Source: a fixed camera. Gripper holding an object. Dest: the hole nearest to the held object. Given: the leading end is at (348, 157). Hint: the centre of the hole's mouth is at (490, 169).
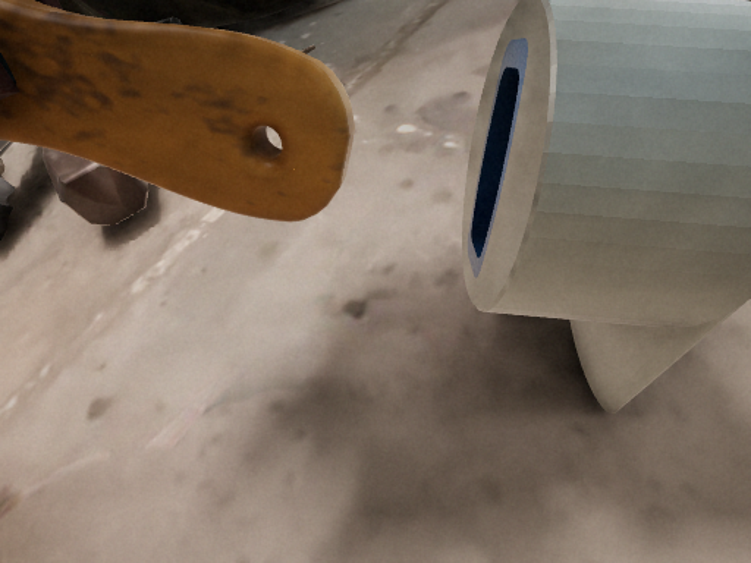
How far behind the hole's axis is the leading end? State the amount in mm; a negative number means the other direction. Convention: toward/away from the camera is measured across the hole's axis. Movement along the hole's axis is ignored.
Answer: -0.1
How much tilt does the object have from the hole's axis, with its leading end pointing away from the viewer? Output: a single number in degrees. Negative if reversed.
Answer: 3
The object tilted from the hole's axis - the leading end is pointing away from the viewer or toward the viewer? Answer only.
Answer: away
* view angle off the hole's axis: 77°
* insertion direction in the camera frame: [1.00, 0.09, -0.04]
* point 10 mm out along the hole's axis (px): (445, 165)
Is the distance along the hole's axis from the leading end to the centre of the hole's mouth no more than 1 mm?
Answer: no
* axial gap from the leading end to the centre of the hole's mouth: 32.1 mm
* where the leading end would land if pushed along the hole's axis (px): (491, 167)
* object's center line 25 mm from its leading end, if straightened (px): (239, 149)
